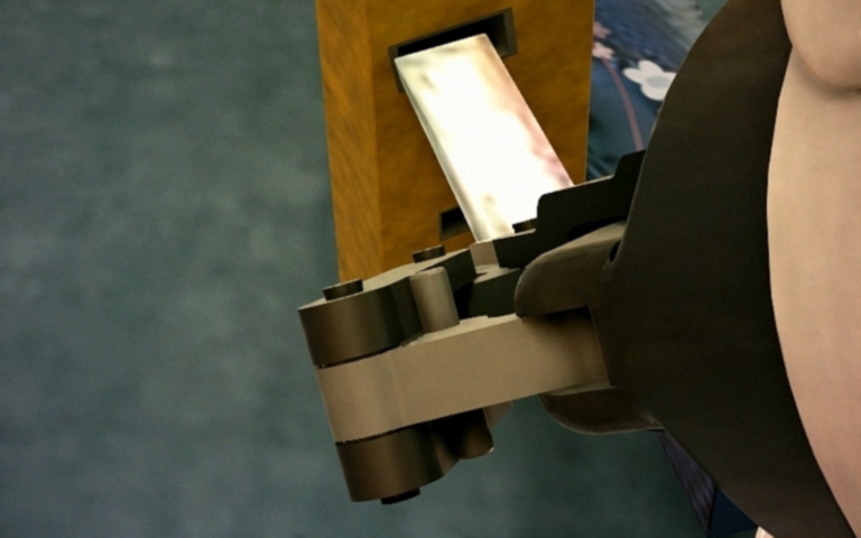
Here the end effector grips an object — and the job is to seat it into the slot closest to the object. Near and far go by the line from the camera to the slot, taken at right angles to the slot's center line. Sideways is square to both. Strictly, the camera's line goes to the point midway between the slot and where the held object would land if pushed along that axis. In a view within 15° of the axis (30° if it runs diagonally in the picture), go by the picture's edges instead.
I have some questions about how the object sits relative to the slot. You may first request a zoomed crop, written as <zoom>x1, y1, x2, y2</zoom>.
<zoom>220, 0, 580, 360</zoom>
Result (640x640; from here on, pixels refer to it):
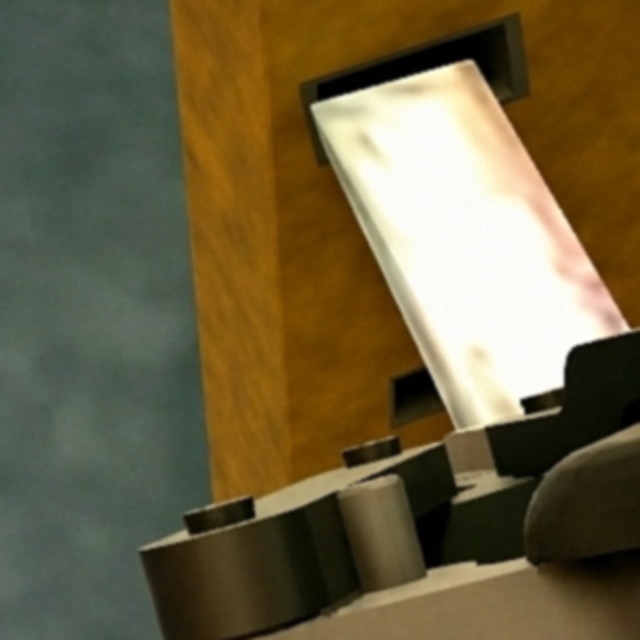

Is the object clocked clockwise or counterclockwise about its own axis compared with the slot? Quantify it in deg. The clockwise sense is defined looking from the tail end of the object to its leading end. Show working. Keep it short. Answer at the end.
Across its leading end, its midline runs from (309, 124) to (475, 79)
Matched to the slot, that would run from (309, 123) to (475, 80)
So it's rolled about 1° counterclockwise
Final answer: counterclockwise, 1°

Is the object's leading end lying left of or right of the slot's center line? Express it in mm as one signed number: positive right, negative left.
-3.0

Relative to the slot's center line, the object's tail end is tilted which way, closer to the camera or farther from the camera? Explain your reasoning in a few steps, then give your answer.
Leading end at (393, 101)
30 mm back along its center line: (495, 292)
If it were straight, that would be at (518, 260)
The difference has a component of 12.2 px farther from the camera
At about 6.11 px/mm, that's 12.2 / 6.11 = 2.0 mm
Its tail end leans asin(2.0 / 30) = 4° that way, so its leading end points closer to the camera
Final answer: farther

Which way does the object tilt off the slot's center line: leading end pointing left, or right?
right

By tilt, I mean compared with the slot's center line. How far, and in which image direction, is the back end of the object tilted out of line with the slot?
8° to the left

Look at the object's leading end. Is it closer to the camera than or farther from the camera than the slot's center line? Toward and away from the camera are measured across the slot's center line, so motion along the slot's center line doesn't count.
closer

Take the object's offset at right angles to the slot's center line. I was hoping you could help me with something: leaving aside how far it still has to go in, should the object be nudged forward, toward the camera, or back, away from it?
back
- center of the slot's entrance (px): (417, 90)
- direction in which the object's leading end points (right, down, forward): [-0.36, -0.75, 0.56]
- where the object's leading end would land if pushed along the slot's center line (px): (376, 81)
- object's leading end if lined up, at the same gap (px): (433, 110)
